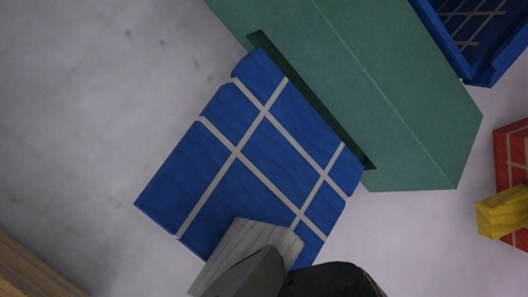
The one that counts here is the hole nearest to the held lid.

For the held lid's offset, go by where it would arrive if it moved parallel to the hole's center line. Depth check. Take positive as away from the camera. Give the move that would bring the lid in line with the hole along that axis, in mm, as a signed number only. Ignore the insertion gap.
+1.7
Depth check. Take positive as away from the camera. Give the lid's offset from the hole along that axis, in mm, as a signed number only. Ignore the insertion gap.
-1.7
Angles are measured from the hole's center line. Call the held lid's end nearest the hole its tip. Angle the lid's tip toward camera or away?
away
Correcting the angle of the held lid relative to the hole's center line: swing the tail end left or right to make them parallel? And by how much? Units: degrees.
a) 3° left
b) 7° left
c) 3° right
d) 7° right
c
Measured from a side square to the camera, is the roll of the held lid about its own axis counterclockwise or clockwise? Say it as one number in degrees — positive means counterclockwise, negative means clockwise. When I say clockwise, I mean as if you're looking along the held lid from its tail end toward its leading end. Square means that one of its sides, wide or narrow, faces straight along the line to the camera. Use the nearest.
-32
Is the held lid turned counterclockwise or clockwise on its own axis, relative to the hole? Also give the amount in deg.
Clockwise, 1°
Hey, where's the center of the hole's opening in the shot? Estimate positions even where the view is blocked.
[315, 106]
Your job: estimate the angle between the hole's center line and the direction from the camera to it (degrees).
55°
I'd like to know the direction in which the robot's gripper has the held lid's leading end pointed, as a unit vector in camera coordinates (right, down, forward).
[0.53, -0.77, 0.36]
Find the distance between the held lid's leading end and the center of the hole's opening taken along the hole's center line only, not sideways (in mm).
3.5 mm
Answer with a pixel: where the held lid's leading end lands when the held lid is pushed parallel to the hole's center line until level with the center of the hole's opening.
[317, 104]
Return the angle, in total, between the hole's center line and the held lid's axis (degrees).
8°
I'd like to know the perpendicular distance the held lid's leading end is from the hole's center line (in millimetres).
1.7 mm
